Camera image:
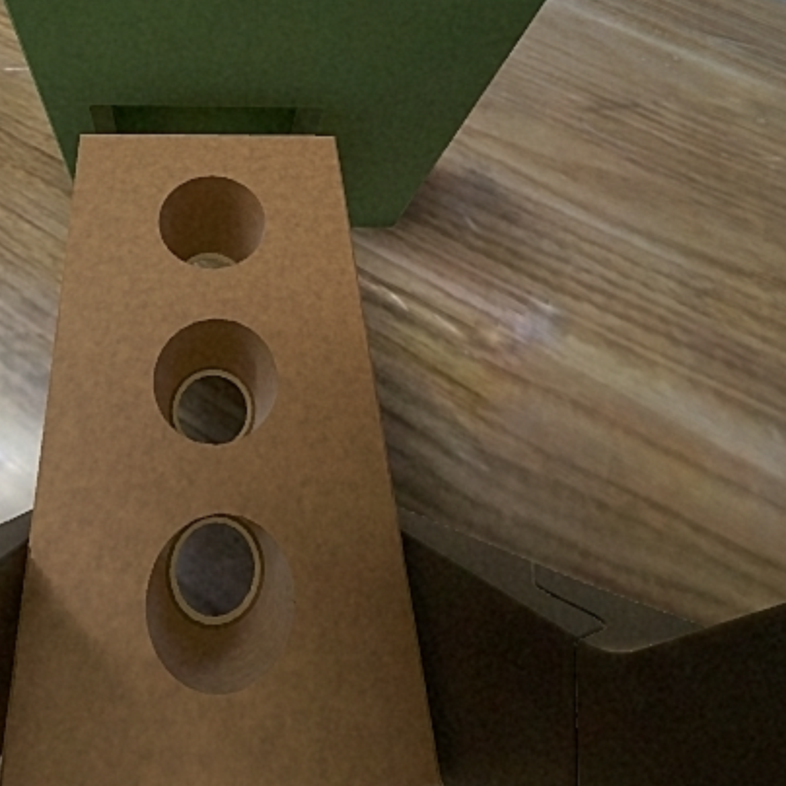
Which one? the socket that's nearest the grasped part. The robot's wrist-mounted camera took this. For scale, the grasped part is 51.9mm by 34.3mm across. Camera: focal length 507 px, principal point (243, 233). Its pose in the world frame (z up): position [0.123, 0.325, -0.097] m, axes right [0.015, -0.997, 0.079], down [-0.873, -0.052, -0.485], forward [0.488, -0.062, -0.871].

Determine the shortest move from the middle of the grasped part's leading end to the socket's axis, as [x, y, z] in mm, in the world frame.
[0.0, 0.1, -8.8]

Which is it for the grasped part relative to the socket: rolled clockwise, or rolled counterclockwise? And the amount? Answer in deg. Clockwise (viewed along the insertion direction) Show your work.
Across its leading end, its midline runs from (95, 180) to (318, 180)
Matched to the socket, that would run from (95, 179) to (318, 180)
So it's rolled about 0°
=> 0°

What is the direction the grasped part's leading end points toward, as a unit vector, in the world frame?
[1.00, 0.06, 0.03]

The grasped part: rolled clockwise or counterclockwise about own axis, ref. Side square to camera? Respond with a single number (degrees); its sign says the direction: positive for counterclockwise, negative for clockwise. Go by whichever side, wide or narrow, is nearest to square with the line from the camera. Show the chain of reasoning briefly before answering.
Across its leading end, its midline runs from (95, 180) to (318, 180)
Square to the camera, that would run from (96, 181) to (319, 178)
So it's rolled about 1° clockwise
=> -1

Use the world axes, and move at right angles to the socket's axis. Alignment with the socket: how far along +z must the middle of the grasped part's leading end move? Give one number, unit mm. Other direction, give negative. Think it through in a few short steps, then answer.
Move right ≈ -0.4 mm, along [0.07, -1.00, 0.03]
Move farther from the camera ≈ 8.8 mm, along [0.00, -0.03, -1.00]
z: -0.4 × 0.03 + 8.8 × -1.0 = -8.8 mm
=> -8.8

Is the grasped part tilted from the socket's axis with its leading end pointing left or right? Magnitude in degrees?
0°

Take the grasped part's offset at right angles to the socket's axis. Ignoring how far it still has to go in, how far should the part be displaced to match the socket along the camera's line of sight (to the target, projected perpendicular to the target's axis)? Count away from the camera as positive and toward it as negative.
+8.8 mm

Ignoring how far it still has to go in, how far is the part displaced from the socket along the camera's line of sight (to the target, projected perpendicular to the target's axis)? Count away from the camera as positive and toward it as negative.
-8.8 mm

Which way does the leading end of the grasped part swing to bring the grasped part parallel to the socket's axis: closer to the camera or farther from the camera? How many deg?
1° farther
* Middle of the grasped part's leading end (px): (209, 180)
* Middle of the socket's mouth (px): (207, 155)
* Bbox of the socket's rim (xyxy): [88, 104, 323, 194]
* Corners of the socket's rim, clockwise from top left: (88, 104), (323, 108), (297, 193), (112, 194)
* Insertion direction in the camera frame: [-0.05, -0.87, 0.48]
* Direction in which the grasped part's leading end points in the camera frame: [-0.05, -0.89, 0.46]
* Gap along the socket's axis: 14.1 mm
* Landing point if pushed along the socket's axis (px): (208, 133)
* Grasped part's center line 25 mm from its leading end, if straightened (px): (212, 278)
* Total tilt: 1°
